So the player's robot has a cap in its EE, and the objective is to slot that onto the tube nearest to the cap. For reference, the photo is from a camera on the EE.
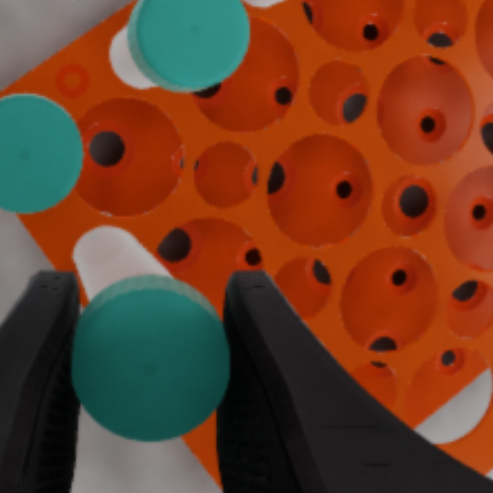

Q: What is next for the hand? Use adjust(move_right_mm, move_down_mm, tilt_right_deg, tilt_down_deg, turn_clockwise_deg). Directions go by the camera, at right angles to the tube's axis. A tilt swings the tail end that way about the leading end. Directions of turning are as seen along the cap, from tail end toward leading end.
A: adjust(4.2, 3.8, 7, 3, 0)
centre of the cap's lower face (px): [149, 350]
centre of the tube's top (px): [146, 318]
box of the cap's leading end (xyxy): [72, 274, 226, 423]
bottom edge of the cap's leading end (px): [149, 423]
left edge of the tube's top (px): [98, 319]
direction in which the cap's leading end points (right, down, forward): [0.00, 0.04, 1.00]
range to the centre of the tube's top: 15.2 cm
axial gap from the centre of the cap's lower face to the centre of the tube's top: 33.4 mm
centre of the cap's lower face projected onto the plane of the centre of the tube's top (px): [123, 298]
